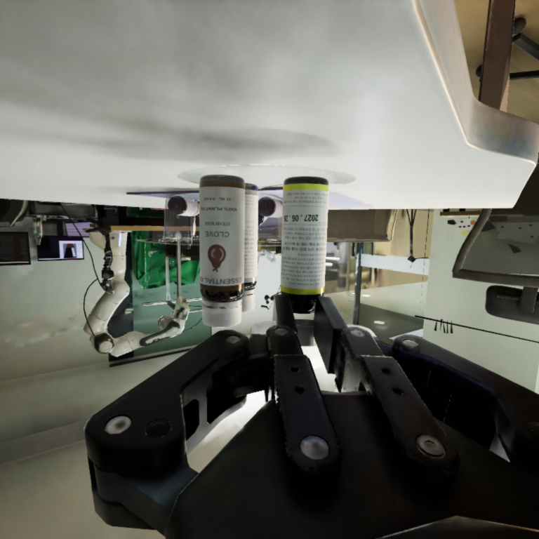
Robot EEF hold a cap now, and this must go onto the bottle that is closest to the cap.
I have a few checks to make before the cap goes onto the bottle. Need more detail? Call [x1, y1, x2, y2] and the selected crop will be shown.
[270, 280, 370, 380]
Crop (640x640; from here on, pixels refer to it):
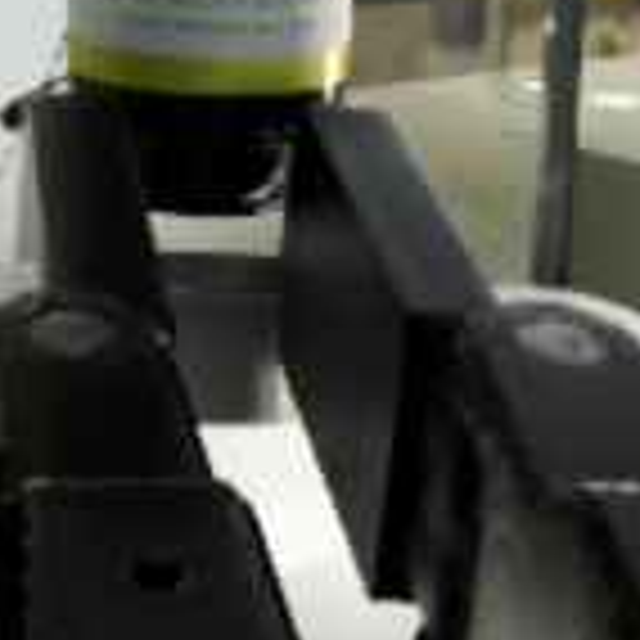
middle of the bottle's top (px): [200, 192]
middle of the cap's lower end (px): [178, 253]
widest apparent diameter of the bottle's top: 188 px
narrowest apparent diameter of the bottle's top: 48 px
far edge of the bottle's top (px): [201, 169]
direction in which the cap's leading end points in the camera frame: [0.04, -0.99, 0.16]
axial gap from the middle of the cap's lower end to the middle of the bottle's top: 5.3 mm
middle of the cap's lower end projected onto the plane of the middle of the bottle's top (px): [180, 192]
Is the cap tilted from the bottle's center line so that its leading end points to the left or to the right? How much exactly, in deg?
1 deg left
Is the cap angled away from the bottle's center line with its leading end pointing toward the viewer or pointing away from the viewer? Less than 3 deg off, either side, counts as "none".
away
